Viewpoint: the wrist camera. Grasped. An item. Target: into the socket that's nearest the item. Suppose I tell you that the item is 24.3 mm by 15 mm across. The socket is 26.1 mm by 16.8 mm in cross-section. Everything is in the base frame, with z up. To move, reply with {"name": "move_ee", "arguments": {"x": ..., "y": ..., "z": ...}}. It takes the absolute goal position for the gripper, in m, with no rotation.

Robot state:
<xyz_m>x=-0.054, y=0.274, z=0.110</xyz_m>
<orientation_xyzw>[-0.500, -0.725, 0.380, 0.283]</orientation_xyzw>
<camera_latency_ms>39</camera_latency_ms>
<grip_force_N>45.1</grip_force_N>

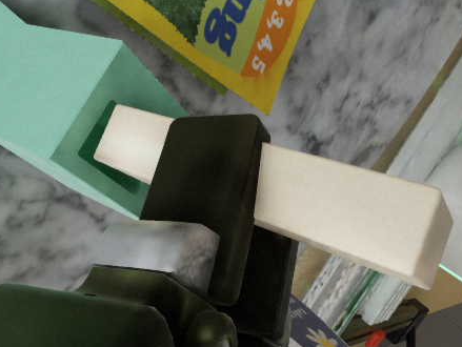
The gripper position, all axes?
x=-0.054, y=0.274, z=0.110
